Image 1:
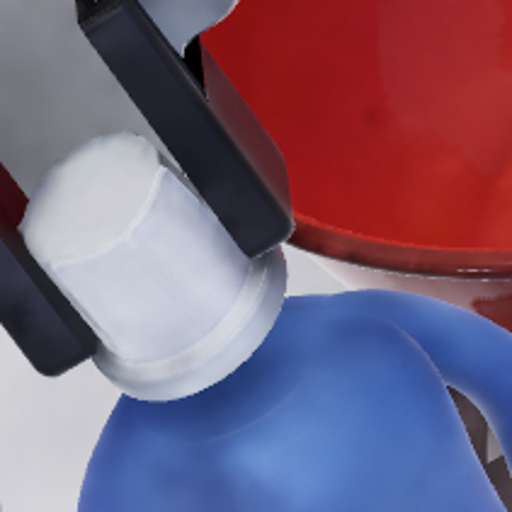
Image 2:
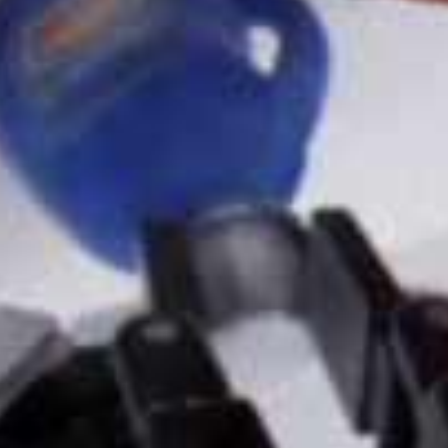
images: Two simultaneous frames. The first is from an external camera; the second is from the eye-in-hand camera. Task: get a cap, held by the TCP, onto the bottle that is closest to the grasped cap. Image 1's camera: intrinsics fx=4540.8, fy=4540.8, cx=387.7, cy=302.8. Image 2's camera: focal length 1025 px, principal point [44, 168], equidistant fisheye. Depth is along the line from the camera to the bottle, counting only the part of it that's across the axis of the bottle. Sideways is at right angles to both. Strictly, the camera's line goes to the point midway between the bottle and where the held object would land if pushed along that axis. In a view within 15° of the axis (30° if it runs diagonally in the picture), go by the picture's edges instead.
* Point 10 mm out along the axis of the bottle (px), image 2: [231, 237]
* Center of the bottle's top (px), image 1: [221, 374]
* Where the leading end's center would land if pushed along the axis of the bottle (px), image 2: [214, 219]
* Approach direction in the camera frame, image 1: [0.32, 0.76, 0.57]
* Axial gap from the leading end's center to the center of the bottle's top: 11.4 mm
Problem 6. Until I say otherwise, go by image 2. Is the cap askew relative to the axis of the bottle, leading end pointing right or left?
Right
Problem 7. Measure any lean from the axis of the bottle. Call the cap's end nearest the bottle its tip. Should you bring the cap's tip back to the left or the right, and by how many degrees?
The left, 16°
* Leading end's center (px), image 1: [195, 312]
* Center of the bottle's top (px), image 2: [211, 209]
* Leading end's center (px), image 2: [236, 252]
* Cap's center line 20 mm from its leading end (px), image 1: [106, 215]
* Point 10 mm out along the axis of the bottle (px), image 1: [193, 312]
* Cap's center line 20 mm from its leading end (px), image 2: [252, 335]
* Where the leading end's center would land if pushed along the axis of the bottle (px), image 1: [227, 383]
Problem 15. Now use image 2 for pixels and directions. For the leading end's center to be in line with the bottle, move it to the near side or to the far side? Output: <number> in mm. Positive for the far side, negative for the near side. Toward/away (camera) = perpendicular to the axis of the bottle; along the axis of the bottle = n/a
-2.2
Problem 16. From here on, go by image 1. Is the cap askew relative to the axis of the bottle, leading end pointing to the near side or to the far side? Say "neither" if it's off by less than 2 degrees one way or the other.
Far side
